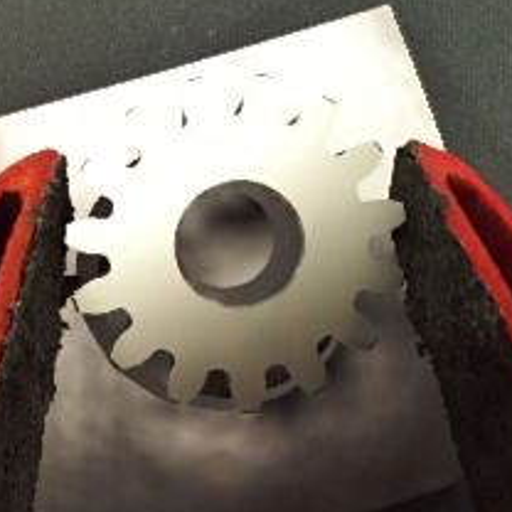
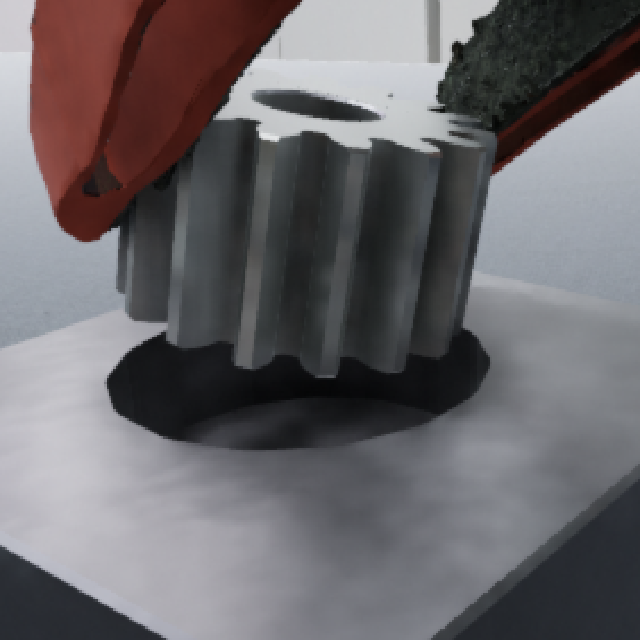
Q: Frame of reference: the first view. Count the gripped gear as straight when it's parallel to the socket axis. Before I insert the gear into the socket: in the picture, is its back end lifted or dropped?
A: Dropped
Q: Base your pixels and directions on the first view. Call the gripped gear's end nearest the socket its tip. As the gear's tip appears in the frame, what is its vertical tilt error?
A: Tip tilted up
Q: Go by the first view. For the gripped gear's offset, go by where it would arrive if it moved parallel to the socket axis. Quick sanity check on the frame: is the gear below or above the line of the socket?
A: Above
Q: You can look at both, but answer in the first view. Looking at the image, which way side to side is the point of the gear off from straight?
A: Left
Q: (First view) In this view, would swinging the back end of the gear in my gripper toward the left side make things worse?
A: No
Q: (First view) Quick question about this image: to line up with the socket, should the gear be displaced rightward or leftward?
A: It should be displaced leftward.
